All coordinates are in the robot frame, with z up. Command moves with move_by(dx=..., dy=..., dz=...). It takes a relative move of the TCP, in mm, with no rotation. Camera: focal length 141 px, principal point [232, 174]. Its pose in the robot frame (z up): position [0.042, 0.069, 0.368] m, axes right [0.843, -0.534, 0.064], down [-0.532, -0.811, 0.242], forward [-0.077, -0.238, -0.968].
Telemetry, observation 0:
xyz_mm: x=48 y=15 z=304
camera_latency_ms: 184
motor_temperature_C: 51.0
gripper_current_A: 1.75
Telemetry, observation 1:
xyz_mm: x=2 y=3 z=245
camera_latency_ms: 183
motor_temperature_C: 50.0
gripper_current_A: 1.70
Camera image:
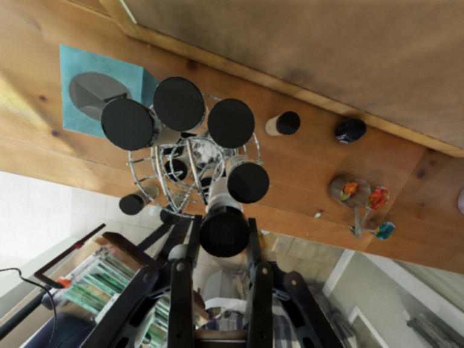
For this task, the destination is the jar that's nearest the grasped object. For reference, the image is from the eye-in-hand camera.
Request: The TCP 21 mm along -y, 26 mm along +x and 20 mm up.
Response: move_by(dx=26, dy=-21, dz=20)
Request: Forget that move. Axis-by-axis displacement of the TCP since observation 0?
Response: x=-46 y=-12 z=-59
